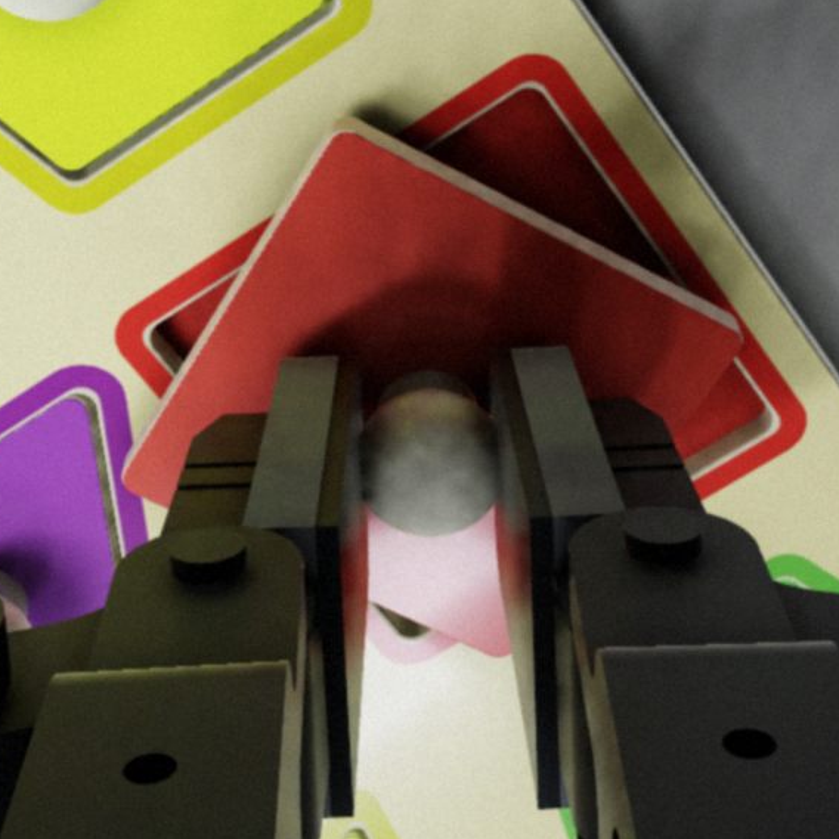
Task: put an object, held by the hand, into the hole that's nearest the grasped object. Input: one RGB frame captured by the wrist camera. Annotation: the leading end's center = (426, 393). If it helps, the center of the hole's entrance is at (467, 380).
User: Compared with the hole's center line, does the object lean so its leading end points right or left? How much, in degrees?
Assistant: right, 1°

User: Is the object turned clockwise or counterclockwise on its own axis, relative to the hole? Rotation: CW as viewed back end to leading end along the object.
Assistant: counterclockwise

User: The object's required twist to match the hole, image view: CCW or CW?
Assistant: CW

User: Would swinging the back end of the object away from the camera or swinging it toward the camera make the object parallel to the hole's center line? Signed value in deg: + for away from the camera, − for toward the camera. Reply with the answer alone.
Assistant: -2

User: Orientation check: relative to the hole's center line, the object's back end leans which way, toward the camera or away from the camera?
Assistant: away

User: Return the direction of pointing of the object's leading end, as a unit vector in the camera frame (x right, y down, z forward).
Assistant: [-0.02, -0.39, 0.92]

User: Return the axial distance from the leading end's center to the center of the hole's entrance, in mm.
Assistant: 2 mm

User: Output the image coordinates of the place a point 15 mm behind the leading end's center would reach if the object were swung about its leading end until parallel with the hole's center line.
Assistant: (435, 486)

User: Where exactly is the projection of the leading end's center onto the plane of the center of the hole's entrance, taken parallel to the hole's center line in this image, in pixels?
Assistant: (425, 381)
